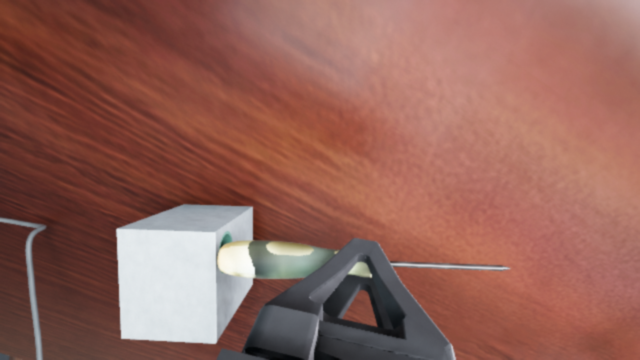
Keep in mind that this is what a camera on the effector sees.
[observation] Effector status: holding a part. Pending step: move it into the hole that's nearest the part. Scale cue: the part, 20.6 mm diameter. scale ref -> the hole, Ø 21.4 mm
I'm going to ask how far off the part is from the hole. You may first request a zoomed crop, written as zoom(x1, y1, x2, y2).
zoom(180, 180, 360, 360)
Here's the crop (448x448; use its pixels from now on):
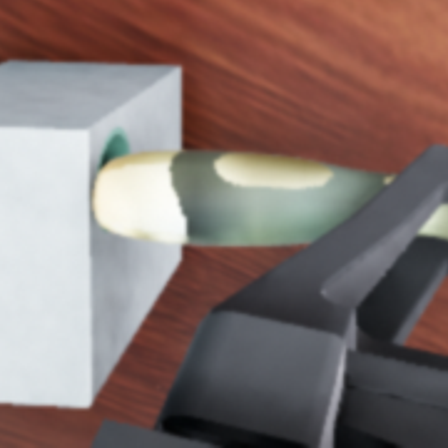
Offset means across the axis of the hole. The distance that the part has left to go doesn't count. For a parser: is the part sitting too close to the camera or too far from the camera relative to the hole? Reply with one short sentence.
It is too close to the camera.
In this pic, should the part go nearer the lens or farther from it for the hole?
Farther
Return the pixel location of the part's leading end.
[98, 193]
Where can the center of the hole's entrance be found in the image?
[114, 179]
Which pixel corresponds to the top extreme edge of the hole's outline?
[119, 134]
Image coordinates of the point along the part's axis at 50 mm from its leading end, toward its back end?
[320, 200]
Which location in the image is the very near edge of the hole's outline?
[98, 177]
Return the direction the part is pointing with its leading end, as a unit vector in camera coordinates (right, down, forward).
[-1.00, -0.02, 0.04]
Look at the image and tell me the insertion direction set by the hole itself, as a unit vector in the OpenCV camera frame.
[-1.00, -0.03, 0.05]
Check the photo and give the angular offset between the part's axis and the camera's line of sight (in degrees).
71 deg
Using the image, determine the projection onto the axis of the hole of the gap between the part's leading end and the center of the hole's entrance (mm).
1 mm
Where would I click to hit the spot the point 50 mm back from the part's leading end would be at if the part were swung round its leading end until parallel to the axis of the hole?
[320, 202]
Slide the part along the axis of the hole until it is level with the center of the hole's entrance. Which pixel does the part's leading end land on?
[93, 193]
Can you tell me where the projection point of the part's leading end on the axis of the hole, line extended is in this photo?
[118, 179]
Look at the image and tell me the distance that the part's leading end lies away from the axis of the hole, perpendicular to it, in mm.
13 mm
